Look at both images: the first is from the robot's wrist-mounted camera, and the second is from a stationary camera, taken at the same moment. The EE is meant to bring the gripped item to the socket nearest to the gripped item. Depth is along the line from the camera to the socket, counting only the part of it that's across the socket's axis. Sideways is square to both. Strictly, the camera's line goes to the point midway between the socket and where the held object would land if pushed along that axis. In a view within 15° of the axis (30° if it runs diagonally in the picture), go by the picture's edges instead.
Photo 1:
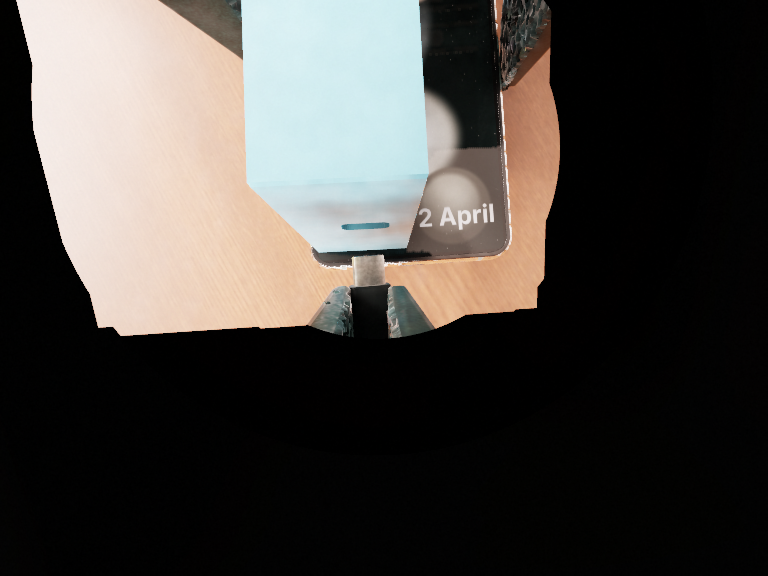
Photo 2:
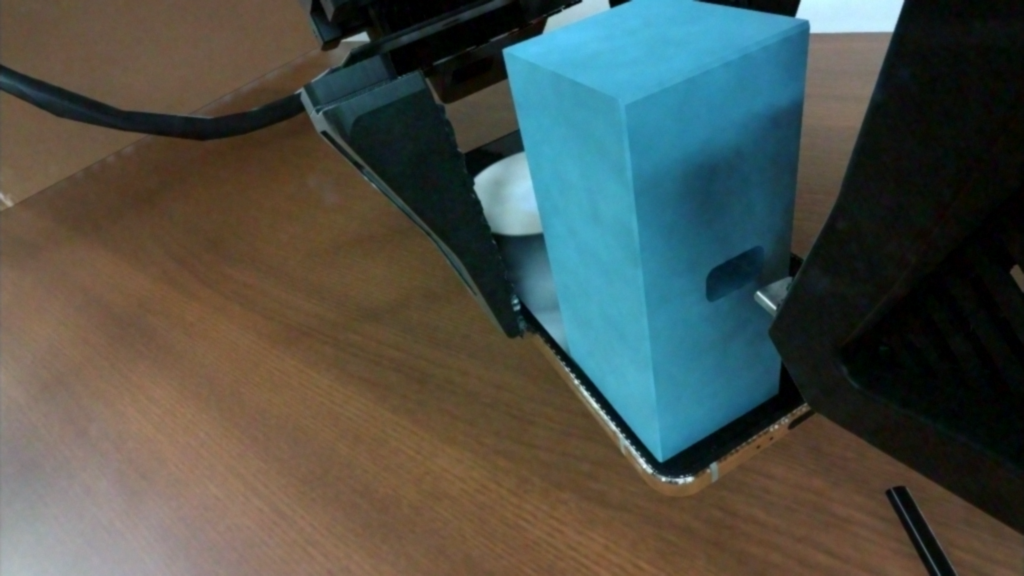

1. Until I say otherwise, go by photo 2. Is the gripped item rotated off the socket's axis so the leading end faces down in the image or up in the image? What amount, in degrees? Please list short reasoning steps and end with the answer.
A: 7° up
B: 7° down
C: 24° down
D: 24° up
Leading end at (772, 286)
10 mm back along its center line: (821, 328)
If it were straight, that would be at (823, 319)
The difference has a component of 9.0 px down in the image
At about 6.93 px/mm, that's 9.0 / 6.93 = 1.3 mm
Its tail end leans asin(1.3 / 10) = 7° that way, so its leading end points up in the image
Answer: A
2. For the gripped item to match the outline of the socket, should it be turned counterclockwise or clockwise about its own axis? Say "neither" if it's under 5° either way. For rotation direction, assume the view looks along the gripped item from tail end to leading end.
Counterclockwise
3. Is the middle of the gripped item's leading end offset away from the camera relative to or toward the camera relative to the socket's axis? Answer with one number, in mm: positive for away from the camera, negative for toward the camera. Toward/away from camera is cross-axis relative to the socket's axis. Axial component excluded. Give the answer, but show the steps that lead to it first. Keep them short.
Photo 2: leading end at (772, 286), socket at (735, 274)
Photo 1: leading end at (367, 255), socket at (365, 226)
Let g be the gap along the axis, d the offset away from photo 2's camera, and s the offset downward in photo 2
s ≈ -1.5 mm
In photo 2 it looks 5.8 mm out along the axis: 0.82 g + 0.58 d = 5.8
In photo 1 it looks 0.2 mm across the axis (right is positive): 0.68 d - 0.73 s = 0.2
Solving: g = 8.0 mm, d = -1.3 mm
Answer: -1.3
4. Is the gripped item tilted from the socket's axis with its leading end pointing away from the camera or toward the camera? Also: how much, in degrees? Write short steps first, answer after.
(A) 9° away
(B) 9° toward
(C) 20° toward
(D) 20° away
Leading end at (772, 286)
10 mm back along its center line: (821, 328)
If it were straight, that would be at (823, 319)
The difference has a component of 5.5 px away from the camera
At about 3.35 px/mm, that's 5.5 / 3.35 = 1.6 mm
Its tail end leans asin(1.6 / 10) = 9° that way, so its leading end points toward the camera
Answer: B
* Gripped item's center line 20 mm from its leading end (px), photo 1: (372, 332)
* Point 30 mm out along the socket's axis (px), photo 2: (894, 378)
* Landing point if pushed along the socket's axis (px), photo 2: (736, 264)
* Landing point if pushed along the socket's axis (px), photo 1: (366, 224)
